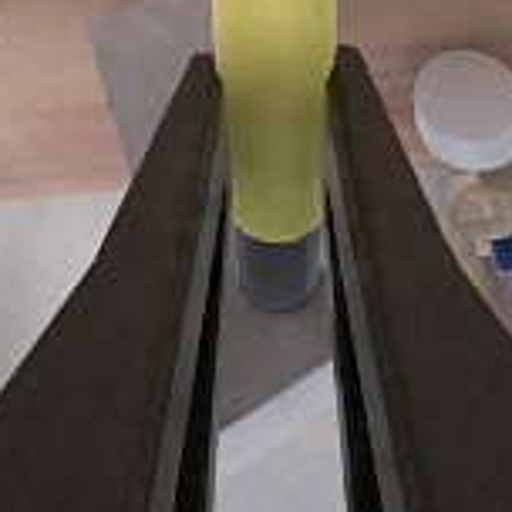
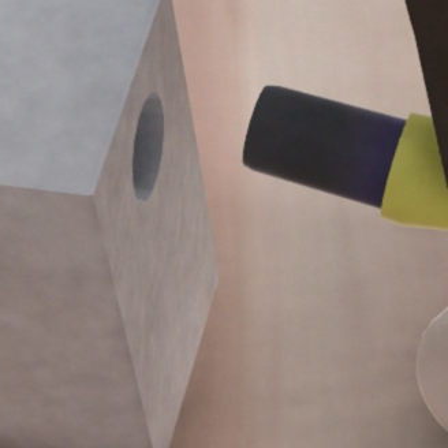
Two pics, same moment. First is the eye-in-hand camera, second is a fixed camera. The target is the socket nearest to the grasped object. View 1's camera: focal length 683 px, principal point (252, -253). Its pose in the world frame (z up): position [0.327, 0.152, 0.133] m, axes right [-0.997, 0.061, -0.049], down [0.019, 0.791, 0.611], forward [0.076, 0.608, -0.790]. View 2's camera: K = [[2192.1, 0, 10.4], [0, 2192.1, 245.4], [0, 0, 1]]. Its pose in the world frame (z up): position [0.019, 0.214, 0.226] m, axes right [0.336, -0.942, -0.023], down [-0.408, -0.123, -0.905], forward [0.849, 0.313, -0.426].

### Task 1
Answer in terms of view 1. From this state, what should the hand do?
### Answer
Swing the grasped object's rear end 10° down in the image, pivoting on its leading end. Shift the grasped object 6.2 mm up in the image. Then slide it straight in.
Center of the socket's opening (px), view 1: (278, 252)
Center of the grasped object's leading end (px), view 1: (277, 261)
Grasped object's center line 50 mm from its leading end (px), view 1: (269, 57)
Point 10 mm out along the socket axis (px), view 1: (276, 233)
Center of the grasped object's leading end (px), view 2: (255, 125)
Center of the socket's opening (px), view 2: (148, 147)
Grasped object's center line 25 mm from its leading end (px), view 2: (409, 168)
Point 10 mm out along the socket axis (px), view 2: (208, 154)
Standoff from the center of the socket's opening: 17.7 mm
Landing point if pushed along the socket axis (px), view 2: (147, 113)
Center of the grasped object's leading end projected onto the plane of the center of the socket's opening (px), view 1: (281, 293)
